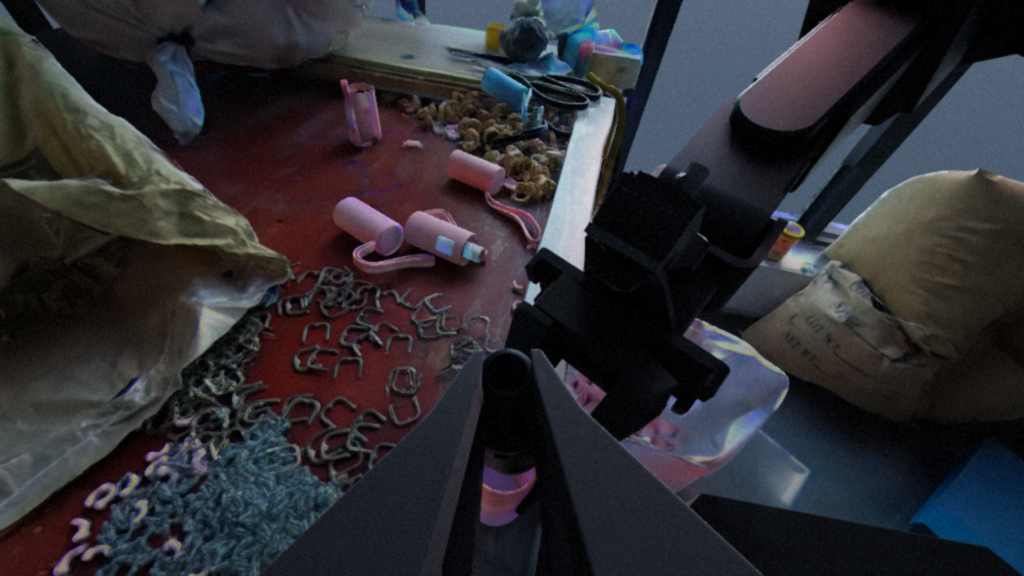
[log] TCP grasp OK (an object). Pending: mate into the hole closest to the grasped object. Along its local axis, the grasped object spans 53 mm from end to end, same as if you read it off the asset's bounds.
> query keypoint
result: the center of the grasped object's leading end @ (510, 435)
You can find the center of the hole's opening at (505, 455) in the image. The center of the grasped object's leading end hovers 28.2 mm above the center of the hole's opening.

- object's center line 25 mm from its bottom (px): (509, 410)
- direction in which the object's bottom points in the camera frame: [0.01, 0.61, 0.79]
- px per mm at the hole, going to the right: 2.4
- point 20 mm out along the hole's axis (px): (509, 437)
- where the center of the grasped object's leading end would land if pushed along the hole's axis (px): (504, 461)
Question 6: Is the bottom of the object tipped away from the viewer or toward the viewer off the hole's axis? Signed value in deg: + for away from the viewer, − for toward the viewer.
6
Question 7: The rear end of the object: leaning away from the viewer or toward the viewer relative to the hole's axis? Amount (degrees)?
6° toward
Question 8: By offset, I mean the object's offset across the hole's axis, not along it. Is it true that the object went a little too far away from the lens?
No
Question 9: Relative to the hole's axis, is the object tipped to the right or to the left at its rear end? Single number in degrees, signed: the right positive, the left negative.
-5
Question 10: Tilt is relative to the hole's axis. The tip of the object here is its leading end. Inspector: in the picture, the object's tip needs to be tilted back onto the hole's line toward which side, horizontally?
Left
